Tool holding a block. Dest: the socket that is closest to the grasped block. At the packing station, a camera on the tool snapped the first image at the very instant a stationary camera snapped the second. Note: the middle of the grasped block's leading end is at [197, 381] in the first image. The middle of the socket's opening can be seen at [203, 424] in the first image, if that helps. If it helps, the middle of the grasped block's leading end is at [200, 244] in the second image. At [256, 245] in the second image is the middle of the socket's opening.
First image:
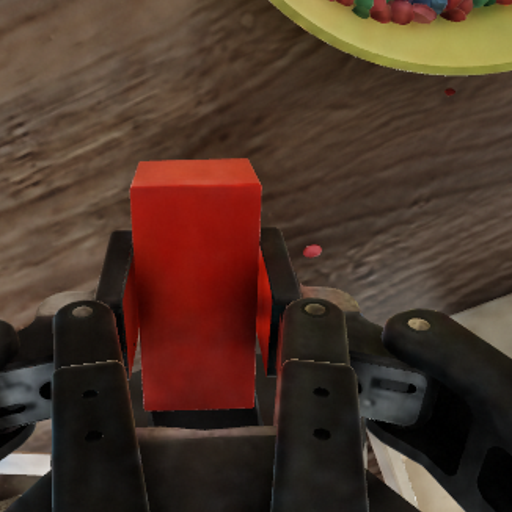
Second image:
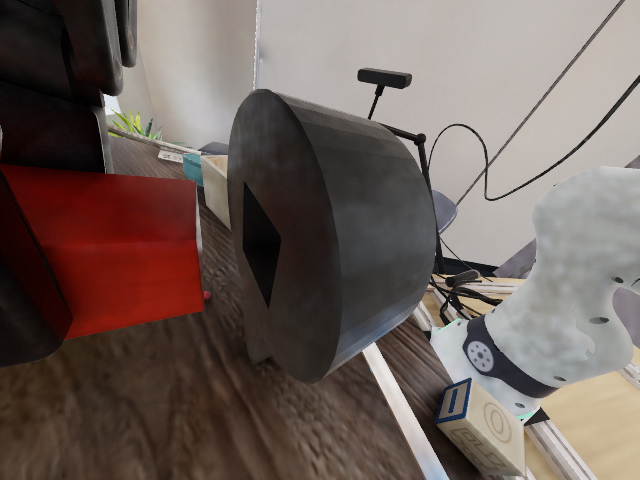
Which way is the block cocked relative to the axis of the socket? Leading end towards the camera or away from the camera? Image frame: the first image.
away

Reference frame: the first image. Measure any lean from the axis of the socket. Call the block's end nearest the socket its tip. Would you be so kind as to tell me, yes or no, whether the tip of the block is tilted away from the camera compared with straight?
Yes

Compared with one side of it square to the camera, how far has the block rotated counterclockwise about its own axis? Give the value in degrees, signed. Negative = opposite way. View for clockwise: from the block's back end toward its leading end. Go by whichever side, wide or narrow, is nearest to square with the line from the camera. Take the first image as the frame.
1

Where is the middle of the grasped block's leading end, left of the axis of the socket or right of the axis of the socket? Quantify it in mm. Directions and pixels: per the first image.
right, 0.1 mm

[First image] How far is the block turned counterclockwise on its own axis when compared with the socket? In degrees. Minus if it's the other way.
-1

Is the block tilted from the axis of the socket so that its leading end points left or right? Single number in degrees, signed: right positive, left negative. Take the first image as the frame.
-7

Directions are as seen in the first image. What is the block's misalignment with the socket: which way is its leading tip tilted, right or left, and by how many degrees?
Left, 7 degrees

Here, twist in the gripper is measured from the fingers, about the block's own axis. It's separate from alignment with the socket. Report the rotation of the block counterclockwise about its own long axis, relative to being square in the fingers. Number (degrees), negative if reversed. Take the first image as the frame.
0

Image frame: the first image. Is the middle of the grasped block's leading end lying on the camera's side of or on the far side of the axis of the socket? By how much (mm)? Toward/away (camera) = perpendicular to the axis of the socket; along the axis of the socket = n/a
camera's side, 4.0 mm

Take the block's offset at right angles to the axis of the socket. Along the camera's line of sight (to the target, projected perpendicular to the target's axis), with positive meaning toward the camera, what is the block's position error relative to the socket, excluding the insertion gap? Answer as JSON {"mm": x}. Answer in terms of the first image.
{"mm": 4.0}

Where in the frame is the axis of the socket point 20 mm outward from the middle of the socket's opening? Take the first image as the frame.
[195, 367]

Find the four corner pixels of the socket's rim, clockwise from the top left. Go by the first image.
[149, 401], [254, 387], [270, 452], [144, 468]

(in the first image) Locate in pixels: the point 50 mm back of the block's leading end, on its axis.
[195, 210]

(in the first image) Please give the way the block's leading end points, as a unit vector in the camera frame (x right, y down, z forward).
[0.03, 0.90, 0.44]

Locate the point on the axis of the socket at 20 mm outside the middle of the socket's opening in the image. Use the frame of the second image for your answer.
[192, 256]

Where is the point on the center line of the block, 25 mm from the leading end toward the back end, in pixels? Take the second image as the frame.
[78, 251]

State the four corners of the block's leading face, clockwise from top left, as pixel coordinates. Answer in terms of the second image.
[196, 178], [202, 247], [205, 311], [196, 239]

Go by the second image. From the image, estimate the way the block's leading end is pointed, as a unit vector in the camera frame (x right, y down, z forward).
[0.86, -0.06, 0.51]

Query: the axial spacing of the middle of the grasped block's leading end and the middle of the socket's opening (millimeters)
17.3 mm

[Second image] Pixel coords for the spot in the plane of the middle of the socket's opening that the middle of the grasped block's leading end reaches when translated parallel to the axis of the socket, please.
[256, 236]

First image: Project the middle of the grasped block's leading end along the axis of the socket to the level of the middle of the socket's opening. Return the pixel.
[205, 432]
